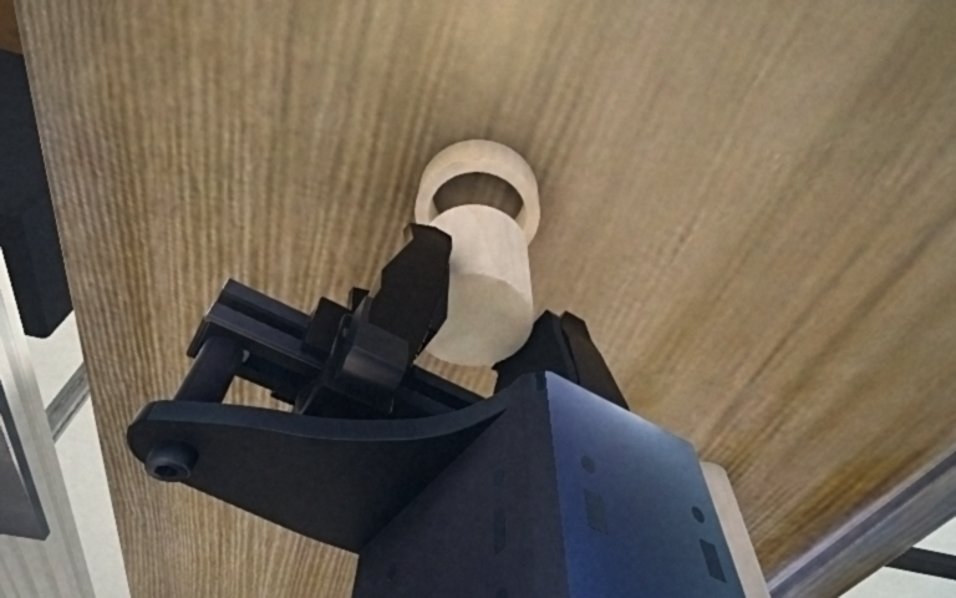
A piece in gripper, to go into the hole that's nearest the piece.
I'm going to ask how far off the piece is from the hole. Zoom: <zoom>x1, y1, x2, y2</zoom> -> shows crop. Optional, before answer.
<zoom>280, 70, 620, 410</zoom>
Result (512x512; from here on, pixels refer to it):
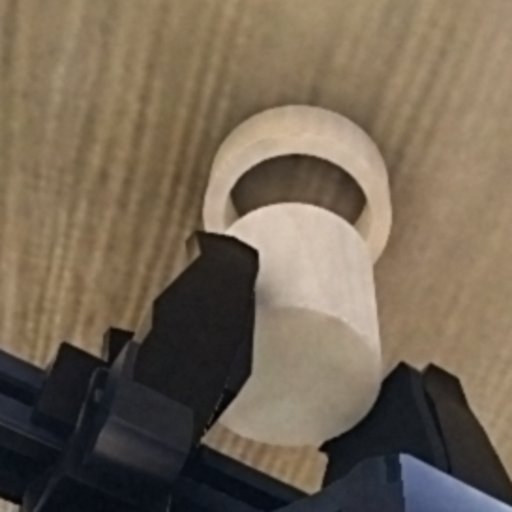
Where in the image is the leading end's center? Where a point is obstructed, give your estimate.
(292, 273)
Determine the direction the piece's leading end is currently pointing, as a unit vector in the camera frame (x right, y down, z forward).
[0.01, -0.61, 0.79]
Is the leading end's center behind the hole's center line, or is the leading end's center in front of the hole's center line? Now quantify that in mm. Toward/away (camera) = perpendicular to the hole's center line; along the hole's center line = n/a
In front, 9 mm
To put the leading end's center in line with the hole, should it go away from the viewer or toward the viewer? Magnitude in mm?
Away, 9 mm
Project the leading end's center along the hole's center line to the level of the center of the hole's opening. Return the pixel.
(297, 184)
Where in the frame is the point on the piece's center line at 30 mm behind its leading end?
(288, 380)
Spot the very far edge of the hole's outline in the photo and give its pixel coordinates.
(293, 283)
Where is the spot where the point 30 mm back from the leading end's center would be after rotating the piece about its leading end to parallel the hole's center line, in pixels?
(285, 382)
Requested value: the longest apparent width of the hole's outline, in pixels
147 px
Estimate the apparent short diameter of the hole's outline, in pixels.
128 px
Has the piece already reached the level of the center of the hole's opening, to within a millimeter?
No
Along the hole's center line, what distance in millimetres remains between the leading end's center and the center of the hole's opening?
34 mm
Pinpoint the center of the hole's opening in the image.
(296, 222)
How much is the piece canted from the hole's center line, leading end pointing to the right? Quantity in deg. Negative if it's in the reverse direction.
-1
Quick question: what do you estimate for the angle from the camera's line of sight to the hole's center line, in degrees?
30°
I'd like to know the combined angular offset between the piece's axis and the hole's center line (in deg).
1°
